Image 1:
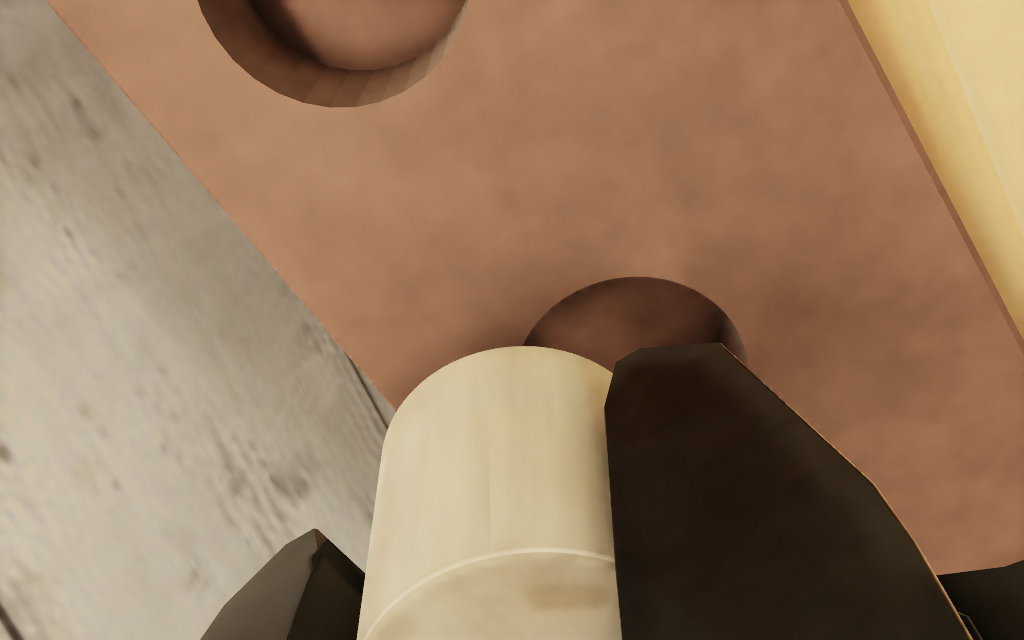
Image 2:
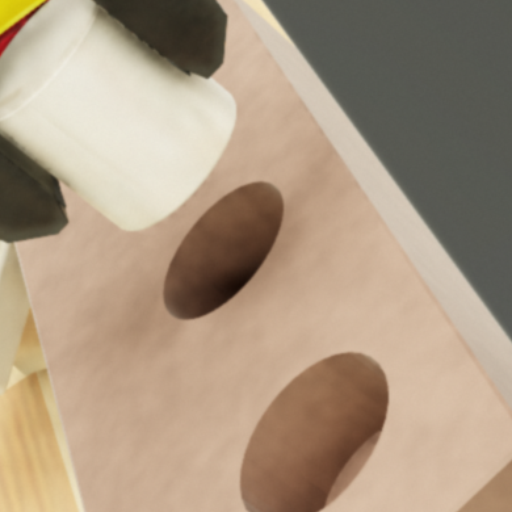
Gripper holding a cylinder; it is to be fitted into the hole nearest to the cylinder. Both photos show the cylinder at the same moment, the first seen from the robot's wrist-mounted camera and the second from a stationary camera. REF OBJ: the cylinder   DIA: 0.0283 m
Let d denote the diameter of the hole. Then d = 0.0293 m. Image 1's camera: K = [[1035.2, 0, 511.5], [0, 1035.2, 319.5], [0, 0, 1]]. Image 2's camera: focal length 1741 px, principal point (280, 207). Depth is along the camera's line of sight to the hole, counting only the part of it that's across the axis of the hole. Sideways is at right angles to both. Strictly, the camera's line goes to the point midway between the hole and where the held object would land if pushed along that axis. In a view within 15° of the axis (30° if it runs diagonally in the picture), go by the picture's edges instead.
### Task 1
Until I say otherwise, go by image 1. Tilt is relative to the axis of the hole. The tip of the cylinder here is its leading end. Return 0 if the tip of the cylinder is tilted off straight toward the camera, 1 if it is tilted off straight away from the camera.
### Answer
0
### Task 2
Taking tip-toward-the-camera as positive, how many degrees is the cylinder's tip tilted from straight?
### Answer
1.7 degrees
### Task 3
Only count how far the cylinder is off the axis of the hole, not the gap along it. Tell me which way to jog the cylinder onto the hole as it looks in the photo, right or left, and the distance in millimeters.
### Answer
Right, 13.5 millimeters
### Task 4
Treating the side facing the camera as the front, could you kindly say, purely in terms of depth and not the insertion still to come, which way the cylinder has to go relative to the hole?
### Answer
Toward the back
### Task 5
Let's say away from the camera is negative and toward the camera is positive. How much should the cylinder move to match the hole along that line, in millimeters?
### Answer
-6.1 mm
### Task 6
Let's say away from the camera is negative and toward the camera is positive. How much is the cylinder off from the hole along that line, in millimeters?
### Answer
+6.1 mm
